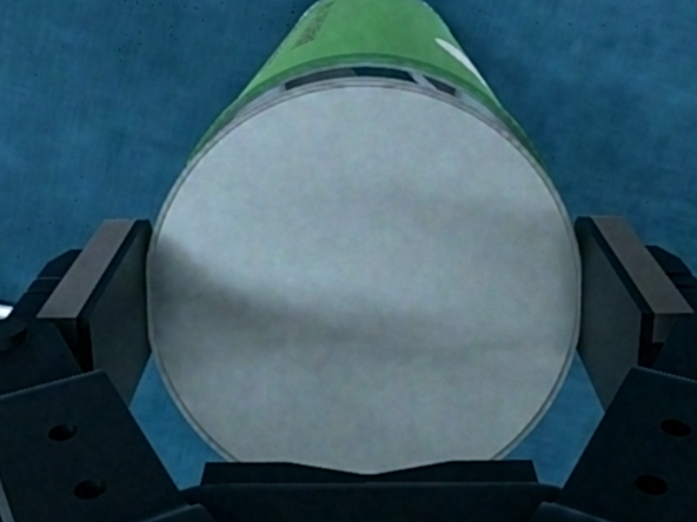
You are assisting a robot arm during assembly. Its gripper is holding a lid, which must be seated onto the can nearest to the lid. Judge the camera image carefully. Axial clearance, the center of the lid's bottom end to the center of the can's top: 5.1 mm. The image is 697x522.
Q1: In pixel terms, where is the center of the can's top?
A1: (364, 254)

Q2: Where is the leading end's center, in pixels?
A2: (363, 286)

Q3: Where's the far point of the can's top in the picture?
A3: (358, 437)

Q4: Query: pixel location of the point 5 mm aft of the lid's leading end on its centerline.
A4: (363, 296)

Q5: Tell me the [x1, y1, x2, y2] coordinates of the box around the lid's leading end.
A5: [153, 78, 573, 484]

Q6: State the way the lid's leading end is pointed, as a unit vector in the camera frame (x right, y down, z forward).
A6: [0.00, -0.12, 0.99]

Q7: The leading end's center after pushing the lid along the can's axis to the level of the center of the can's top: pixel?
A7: (363, 275)

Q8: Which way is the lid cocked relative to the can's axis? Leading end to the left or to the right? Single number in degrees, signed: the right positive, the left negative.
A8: -1

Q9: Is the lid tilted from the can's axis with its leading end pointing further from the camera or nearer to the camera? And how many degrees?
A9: 5° further

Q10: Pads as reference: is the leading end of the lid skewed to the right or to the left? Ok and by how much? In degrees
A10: 0°

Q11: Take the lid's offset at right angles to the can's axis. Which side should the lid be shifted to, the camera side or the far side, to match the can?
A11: The camera side, 3.7 mm.
